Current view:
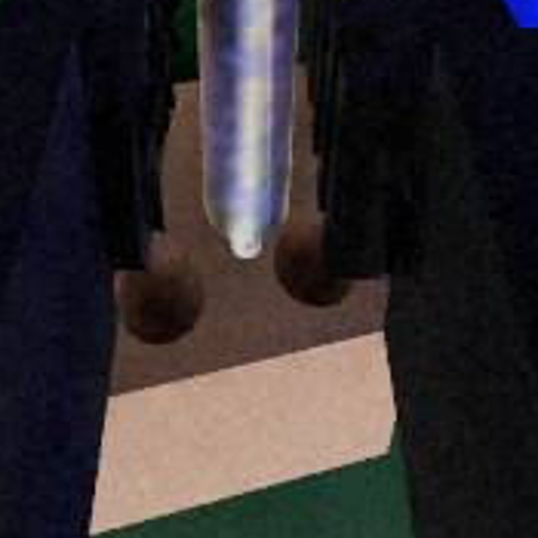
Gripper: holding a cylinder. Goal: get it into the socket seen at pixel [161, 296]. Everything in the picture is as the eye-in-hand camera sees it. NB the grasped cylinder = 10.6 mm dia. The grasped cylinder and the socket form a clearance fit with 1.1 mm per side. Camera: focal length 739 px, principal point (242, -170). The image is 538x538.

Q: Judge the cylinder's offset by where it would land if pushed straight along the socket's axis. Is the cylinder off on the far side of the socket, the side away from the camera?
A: No
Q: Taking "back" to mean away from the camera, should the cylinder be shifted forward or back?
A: back
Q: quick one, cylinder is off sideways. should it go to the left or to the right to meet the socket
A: to the left
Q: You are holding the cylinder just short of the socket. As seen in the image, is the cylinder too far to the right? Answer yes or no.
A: Yes
